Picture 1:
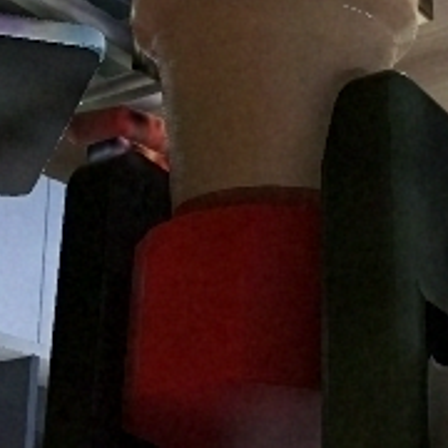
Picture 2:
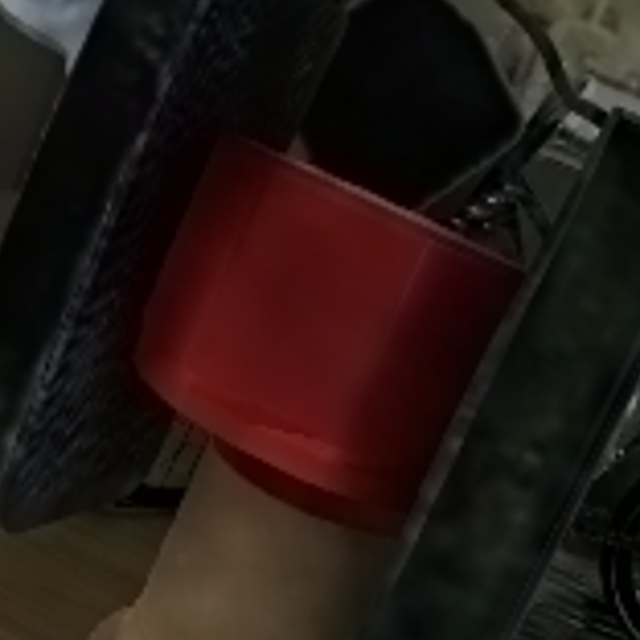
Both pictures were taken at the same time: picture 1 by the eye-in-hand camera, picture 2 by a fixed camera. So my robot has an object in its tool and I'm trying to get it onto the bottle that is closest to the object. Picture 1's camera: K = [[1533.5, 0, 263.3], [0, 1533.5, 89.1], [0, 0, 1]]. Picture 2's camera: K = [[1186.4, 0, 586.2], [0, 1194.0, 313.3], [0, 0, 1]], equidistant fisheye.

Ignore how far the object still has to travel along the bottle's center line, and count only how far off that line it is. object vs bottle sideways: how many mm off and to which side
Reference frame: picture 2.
3.1 mm, left

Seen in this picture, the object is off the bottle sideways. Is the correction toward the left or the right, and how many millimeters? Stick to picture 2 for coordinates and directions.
Toward the right, 3.1 mm

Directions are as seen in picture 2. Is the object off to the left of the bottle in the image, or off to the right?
It's off to the left.

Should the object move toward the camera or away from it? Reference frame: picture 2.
away

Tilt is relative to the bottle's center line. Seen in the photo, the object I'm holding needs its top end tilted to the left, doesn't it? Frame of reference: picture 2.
Yes

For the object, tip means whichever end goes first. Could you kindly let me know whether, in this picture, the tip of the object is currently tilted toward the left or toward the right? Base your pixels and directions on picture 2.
The tip is tilted toward the left.

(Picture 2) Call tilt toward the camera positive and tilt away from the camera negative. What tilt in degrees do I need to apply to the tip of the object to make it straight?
-5°
